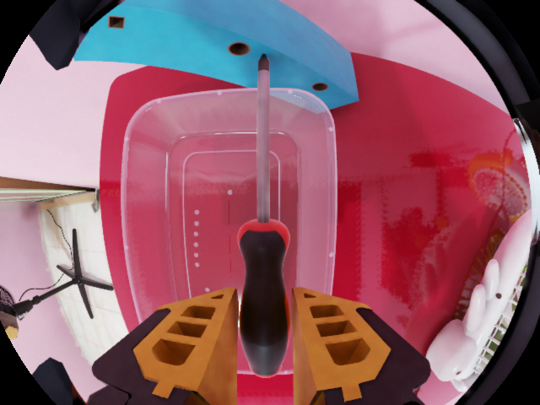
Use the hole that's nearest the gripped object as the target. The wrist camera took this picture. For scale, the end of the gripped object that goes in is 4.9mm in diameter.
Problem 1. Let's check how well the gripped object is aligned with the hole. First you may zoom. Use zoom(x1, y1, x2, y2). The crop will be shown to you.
zoom(200, 10, 320, 130)
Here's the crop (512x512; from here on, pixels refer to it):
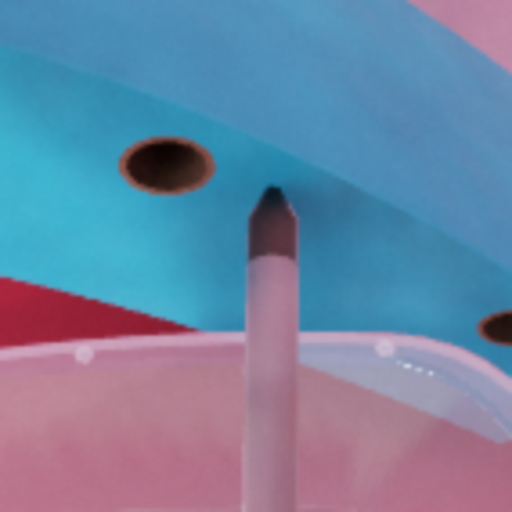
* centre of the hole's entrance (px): (166, 166)
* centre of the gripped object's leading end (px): (273, 188)
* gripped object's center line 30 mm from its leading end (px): (270, 473)
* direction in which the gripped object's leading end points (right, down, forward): [0.00, -0.99, -0.15]
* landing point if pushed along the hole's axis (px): (273, 183)
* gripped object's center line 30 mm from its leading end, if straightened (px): (268, 459)
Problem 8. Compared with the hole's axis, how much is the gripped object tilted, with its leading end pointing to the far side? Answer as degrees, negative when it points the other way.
-7
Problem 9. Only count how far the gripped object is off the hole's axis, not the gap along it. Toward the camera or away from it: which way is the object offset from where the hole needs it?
Away
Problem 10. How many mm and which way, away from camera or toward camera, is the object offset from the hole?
2.2 mm away from the camera.
